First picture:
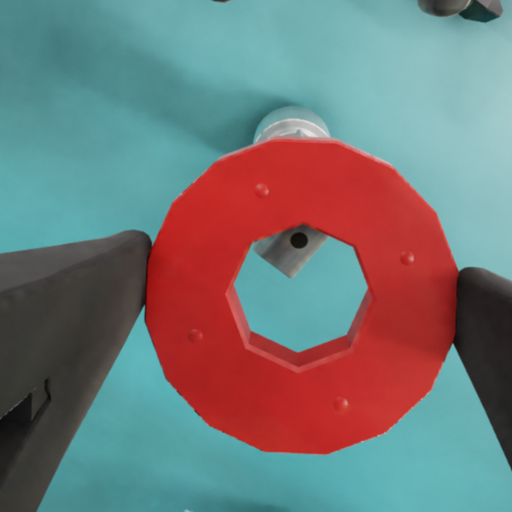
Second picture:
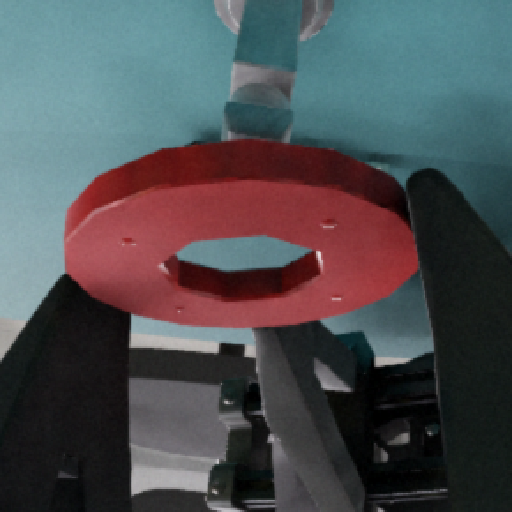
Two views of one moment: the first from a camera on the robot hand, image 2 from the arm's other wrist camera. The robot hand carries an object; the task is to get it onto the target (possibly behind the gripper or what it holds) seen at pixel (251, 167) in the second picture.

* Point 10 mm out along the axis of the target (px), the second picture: (243, 227)
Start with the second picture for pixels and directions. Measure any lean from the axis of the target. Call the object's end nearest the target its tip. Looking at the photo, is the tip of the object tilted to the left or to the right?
To the left.
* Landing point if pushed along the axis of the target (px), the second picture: (251, 165)
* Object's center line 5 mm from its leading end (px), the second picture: (243, 274)
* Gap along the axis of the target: 11.7 mm
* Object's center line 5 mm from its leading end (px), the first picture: (300, 297)
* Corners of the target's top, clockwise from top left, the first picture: (307, 198), (341, 226), (291, 281), (256, 254)
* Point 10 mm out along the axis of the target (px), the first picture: (301, 274)
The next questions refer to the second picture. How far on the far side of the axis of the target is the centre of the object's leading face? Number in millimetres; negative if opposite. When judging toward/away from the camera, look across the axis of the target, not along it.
-0.4
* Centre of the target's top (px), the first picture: (299, 240)
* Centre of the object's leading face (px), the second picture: (242, 237)
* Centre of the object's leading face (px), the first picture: (300, 282)
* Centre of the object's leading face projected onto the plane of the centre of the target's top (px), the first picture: (297, 241)
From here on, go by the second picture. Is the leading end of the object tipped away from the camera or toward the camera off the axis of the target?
Toward
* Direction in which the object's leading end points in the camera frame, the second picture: [-0.02, -0.92, 0.39]
